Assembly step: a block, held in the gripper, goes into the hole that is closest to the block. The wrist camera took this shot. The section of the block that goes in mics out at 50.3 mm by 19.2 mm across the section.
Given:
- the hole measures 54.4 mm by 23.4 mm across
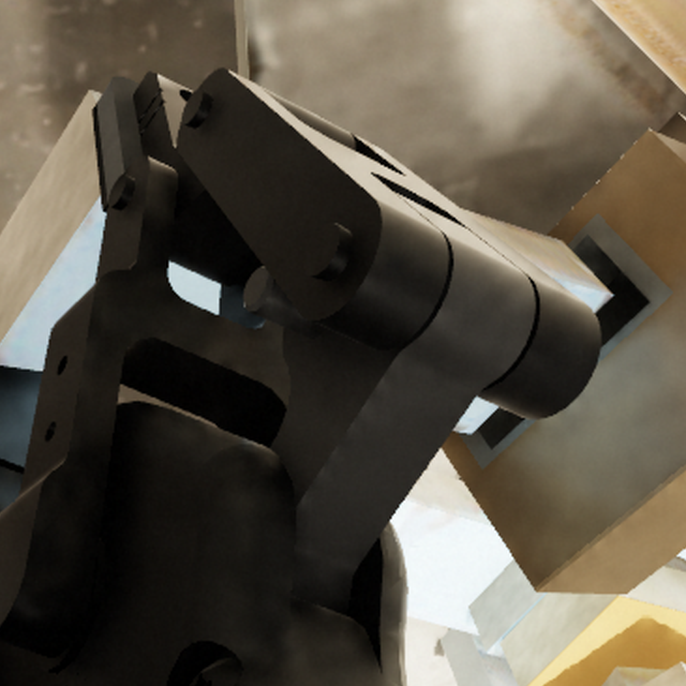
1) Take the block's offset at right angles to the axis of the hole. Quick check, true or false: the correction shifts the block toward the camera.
True

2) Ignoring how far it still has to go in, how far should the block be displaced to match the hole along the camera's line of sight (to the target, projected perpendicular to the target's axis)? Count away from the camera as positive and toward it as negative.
-4.2 mm

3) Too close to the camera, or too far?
Too far.
